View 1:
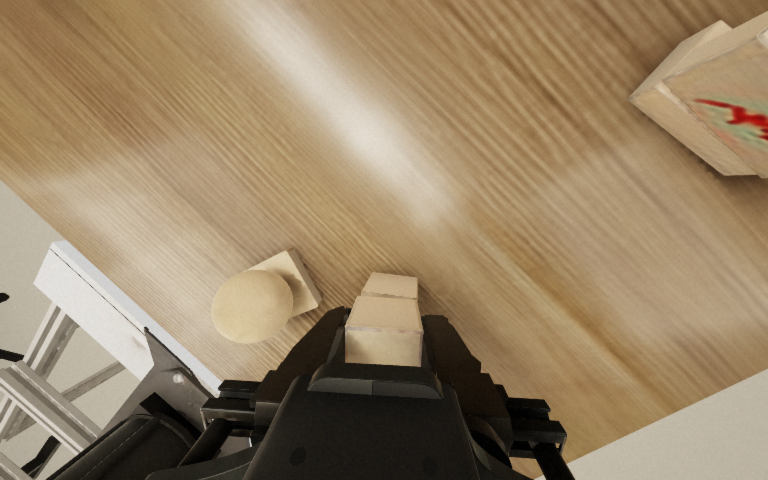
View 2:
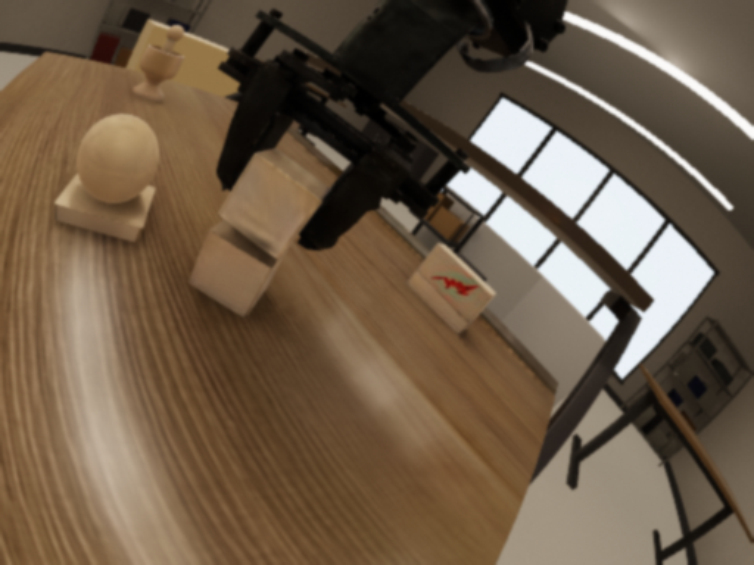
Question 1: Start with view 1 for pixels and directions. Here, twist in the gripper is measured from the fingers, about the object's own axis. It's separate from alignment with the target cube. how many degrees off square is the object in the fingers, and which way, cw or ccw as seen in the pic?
2° cw
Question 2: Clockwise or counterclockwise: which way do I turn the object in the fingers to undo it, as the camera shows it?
counterclockwise
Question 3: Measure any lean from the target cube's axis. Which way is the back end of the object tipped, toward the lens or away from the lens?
Toward the lens
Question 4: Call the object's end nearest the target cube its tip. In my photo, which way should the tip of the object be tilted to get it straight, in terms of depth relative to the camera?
Toward the camera
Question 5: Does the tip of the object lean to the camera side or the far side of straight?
It leans to the far side, by 5°.
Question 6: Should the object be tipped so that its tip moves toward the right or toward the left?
Its tip should move toward the right.
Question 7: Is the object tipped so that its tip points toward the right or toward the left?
Its tip points toward the left.
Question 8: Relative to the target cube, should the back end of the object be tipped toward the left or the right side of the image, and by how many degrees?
Toward the left side, 5 degrees
